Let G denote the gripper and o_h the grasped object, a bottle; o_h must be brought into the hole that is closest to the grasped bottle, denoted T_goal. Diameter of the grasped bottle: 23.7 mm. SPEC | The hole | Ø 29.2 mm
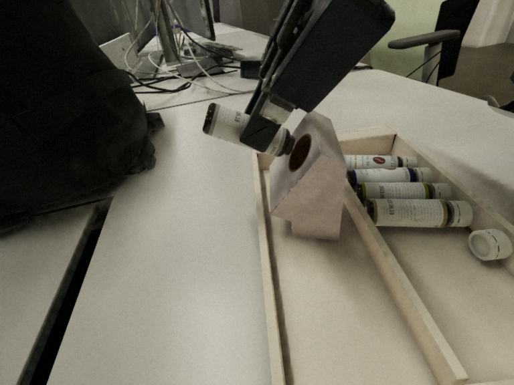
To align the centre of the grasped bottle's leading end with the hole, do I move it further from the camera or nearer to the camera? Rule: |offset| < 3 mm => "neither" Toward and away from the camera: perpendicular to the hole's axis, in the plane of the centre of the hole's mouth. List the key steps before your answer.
Leading end at (290, 145), hole at (299, 152)
Gap along the axis ≈ 7.0 mm
Pushed straight in, it lands at (297, 149)
Its miss has a component of 3.1 px further from the camera
Scale that way ≈ 0.49 px/mm
Offset = 3.1 / 0.49 = 6.3 mm
Answer: nearer

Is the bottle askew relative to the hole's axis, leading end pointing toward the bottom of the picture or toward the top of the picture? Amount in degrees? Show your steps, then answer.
Leading end at (290, 145)
50 mm back along its center line: (230, 125)
If it were straight, that would be at (233, 120)
The difference has a component of 6.2 px toward the bottom of the picture
At about 1.37 px/mm, that's 6.2 / 1.37 = 4.5 mm
Its rear end leans asin(4.5 / 50) = 5° that way, so its leading end points toward the top of the picture
Answer: 5° up

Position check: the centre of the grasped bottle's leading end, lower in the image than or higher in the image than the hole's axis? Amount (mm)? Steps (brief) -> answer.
Leading end at (290, 145), hole at (299, 152)
Gap along the axis ≈ 7.0 mm
Pushed straight in, it lands at (297, 149)
Its miss has a component of 2.9 px toward the top of the picture
Scale that way ≈ 1.28 px/mm
Offset = 2.9 / 1.28 = 2.3 mm
Answer: 2.3 mm higher
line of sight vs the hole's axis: 67°
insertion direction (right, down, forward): [0.89, 0.33, 0.31]
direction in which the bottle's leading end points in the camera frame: [0.93, 0.25, 0.25]
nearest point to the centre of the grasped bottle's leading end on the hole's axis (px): (291, 149)
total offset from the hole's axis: 6.8 mm
